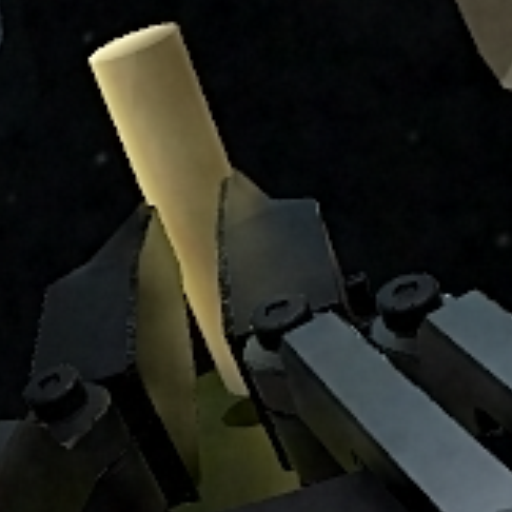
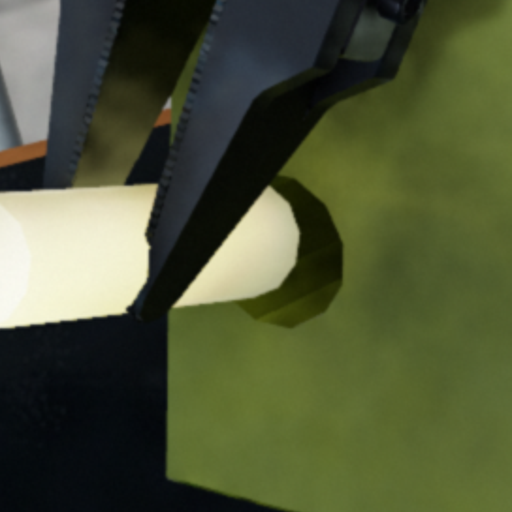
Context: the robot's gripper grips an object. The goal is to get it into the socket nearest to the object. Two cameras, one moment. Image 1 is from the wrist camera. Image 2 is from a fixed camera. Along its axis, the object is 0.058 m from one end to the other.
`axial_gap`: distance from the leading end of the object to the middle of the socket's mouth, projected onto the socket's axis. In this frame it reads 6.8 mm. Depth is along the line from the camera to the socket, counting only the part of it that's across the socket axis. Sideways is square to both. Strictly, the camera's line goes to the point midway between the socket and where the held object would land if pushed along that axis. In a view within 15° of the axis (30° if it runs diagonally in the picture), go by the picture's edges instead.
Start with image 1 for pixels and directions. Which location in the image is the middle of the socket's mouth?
[275, 401]
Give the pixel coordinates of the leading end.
[264, 370]
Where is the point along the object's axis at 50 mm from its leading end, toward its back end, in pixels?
[152, 92]
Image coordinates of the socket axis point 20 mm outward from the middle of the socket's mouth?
[234, 292]
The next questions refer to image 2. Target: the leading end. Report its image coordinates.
[246, 238]
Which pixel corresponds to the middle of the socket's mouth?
[274, 250]
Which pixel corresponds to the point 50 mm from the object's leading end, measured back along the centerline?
[16, 258]
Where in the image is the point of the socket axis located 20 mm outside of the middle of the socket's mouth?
[181, 293]
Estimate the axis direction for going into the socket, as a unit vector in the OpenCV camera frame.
[0.60, -0.23, 0.76]
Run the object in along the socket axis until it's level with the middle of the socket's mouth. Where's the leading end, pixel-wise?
[277, 224]
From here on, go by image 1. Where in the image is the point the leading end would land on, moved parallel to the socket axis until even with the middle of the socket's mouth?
[278, 406]
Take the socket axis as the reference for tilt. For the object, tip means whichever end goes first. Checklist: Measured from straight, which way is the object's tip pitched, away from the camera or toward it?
The tip is pitched 13° away from the camera.
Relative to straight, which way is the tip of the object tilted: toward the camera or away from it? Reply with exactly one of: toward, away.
away
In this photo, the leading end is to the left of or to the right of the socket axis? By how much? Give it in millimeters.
right, 0.1 mm
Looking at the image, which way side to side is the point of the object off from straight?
Right
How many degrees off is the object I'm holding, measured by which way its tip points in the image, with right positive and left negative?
2°
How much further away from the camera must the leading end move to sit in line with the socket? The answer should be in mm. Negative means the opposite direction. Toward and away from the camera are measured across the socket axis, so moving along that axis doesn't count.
3.3
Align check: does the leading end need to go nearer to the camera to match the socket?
no
